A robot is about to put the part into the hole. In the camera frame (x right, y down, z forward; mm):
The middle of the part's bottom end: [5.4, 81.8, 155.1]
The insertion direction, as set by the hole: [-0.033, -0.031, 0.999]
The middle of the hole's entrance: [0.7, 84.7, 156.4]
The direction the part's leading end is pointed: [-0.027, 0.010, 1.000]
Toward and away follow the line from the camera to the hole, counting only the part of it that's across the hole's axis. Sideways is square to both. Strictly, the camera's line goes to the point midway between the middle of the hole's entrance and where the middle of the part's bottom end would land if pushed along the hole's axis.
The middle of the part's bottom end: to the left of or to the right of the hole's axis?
Right
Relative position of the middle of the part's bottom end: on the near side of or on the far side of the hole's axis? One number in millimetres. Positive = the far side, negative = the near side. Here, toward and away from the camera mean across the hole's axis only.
-2.5
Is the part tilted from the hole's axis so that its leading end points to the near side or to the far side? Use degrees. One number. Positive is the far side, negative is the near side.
2
